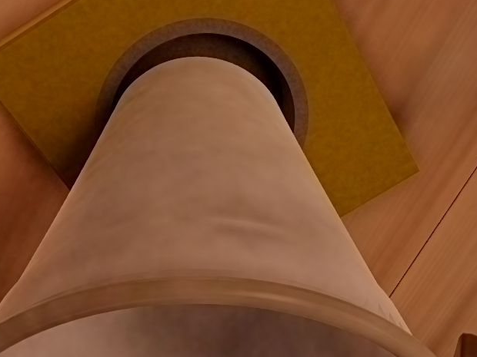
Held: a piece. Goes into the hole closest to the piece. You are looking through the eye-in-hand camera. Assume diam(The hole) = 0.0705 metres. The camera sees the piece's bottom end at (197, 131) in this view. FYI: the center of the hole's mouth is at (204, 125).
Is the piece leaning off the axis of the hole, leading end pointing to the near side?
yes

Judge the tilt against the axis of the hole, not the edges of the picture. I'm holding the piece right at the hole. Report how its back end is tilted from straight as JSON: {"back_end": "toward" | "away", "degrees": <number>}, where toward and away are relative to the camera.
{"back_end": "away", "degrees": 8.3}

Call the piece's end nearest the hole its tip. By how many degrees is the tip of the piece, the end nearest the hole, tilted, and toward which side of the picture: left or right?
9.9° to the right

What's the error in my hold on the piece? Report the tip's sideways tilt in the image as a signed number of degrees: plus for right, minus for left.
9.9°

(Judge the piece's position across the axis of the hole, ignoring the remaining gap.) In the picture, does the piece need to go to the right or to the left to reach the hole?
It needs to go to the right.

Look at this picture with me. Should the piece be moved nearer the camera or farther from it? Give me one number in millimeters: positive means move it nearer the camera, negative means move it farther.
-2 mm
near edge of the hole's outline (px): (174, 38)
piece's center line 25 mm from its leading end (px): (197, 171)
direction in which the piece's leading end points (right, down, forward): [-0.01, -0.54, 0.84]
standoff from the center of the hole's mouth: 8 mm
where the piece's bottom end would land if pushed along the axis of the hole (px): (195, 124)
